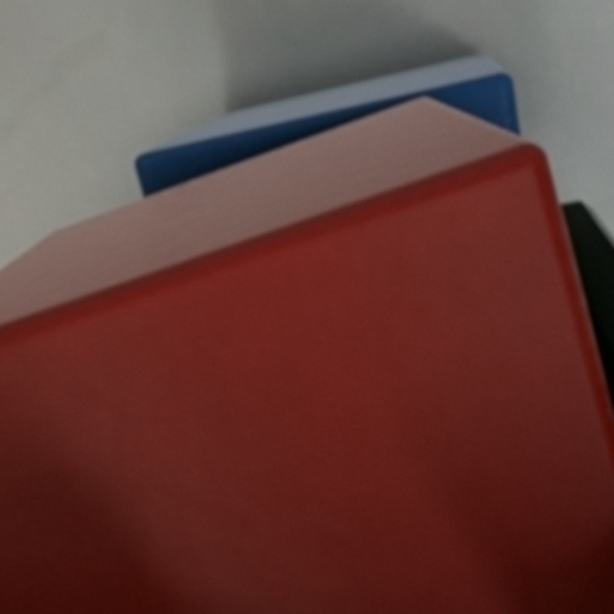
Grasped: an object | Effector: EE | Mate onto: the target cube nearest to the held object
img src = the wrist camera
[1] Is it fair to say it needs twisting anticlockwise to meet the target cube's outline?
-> No
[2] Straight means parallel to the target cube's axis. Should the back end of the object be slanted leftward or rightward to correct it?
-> It should be slanted leftward.
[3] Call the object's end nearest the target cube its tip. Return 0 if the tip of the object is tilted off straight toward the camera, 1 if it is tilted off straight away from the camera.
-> 1
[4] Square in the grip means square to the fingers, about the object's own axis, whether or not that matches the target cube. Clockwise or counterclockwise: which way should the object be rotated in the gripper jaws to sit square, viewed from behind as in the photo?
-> Clockwise
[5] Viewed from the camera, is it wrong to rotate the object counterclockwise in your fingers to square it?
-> Yes
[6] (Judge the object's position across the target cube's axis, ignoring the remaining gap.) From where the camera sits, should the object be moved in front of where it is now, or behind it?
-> in front
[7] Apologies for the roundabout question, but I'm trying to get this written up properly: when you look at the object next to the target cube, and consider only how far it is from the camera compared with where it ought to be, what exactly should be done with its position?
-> Move it closer to the camera
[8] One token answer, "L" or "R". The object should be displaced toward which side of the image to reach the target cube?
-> R
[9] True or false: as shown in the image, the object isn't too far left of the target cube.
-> False
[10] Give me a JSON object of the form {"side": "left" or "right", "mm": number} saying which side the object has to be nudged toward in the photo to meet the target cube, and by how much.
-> {"side": "right", "mm": 4}
